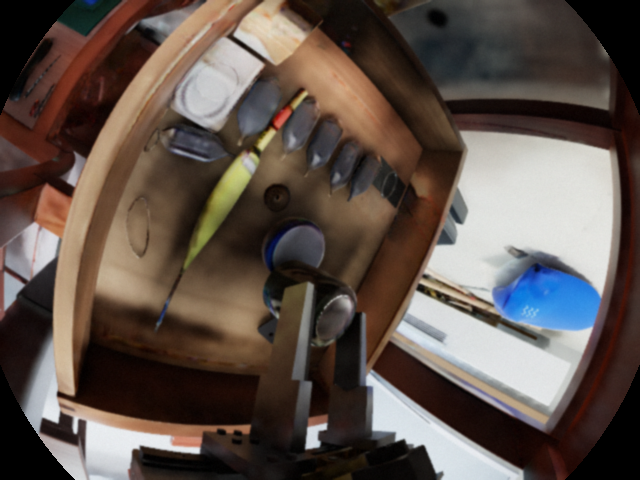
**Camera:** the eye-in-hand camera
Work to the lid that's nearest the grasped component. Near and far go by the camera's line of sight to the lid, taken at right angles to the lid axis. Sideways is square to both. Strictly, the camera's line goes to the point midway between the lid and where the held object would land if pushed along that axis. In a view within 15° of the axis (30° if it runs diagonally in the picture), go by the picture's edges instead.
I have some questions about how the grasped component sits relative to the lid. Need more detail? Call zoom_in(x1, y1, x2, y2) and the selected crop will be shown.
zoom_in(130, 150, 330, 350)
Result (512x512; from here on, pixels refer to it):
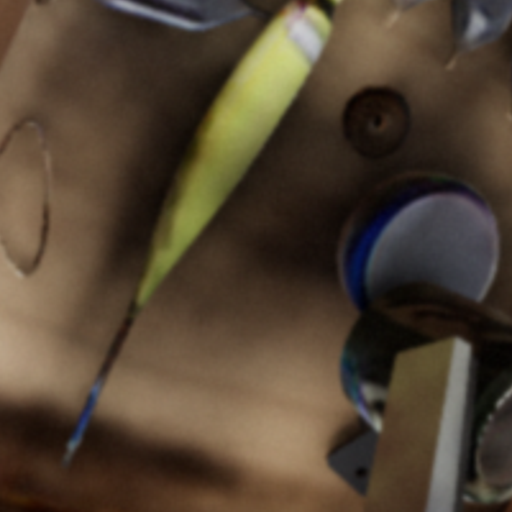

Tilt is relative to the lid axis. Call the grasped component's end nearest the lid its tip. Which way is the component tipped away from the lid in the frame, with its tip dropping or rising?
dropping

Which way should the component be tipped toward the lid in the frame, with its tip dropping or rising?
rising
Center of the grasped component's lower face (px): (399, 348)
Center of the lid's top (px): (433, 263)
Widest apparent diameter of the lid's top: 164 px
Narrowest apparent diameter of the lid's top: 134 px
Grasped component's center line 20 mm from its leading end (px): (442, 373)
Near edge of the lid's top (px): (376, 215)
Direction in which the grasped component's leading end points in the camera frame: [-0.62, -0.15, 0.77]
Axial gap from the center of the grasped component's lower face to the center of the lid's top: 4.4 mm
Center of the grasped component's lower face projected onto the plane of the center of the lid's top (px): (392, 341)
